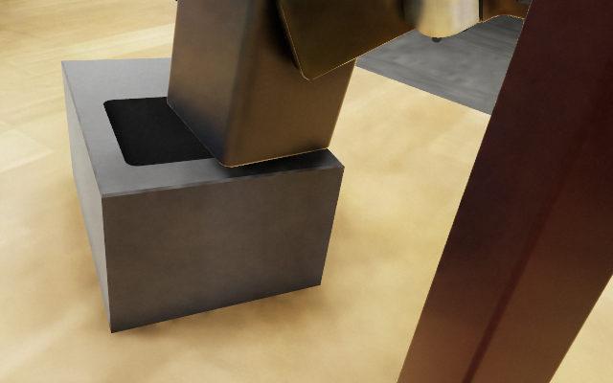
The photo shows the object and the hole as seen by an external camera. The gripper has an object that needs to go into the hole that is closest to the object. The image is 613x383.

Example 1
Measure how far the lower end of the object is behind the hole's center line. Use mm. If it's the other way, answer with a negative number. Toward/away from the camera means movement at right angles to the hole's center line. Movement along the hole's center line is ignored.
-4.7
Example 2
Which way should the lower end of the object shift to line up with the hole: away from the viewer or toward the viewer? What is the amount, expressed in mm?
Away, 4.7 mm
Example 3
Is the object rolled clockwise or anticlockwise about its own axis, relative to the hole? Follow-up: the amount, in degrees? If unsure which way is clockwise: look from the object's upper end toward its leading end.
Anticlockwise, 11°
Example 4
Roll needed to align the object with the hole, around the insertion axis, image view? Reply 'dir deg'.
cw 11
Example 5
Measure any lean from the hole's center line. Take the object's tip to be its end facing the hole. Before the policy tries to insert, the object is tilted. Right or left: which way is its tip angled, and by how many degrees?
Left, 5 degrees
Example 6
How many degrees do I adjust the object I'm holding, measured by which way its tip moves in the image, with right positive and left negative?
5°
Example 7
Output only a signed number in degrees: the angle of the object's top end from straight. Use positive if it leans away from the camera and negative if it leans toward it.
-3
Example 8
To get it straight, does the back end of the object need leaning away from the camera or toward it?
Away from the camera
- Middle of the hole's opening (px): (183,125)
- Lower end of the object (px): (248,124)
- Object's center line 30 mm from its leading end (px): (268,22)
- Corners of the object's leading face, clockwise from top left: (162,100), (266,89), (333,148), (224,170)
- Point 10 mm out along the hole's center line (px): (183,93)
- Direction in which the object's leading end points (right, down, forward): [-0.23, 0.79, 0.57]
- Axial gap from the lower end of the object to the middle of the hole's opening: 4.2 mm
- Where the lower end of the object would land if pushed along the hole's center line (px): (247,137)
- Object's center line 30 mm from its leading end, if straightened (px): (257,18)
